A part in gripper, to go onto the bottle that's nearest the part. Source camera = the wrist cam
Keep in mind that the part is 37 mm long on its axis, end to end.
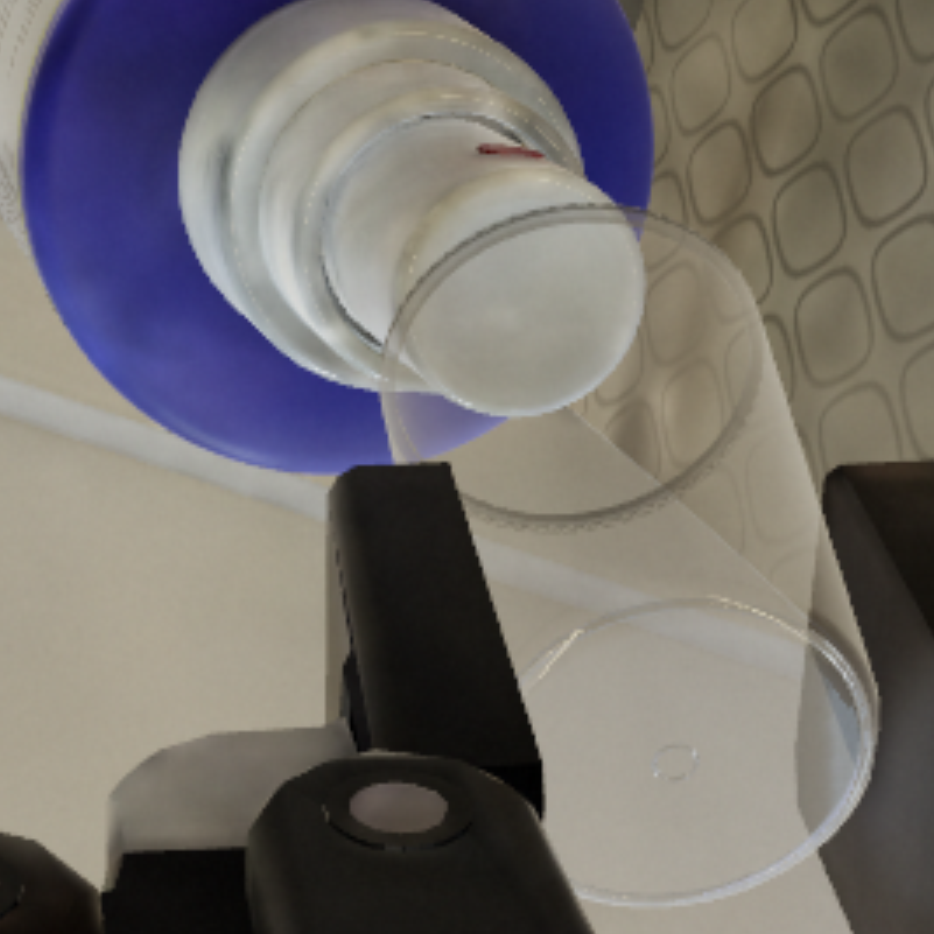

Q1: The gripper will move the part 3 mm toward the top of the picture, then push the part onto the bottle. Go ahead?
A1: Not yet. Tilt the part's back end 6 degrees right and 20 degrees toward the top of the picture, pivoting on its leading end. Then make that move, and push it straight on.
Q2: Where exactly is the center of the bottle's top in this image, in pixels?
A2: (524, 295)
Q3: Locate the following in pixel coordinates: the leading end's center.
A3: (571, 370)
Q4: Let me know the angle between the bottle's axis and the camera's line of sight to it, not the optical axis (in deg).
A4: 19 degrees
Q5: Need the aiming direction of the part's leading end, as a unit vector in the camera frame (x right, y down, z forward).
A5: [-0.01, -0.57, 0.82]
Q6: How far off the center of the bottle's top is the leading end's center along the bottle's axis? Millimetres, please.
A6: 8 mm
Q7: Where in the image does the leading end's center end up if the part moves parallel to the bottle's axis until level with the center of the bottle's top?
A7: (534, 342)
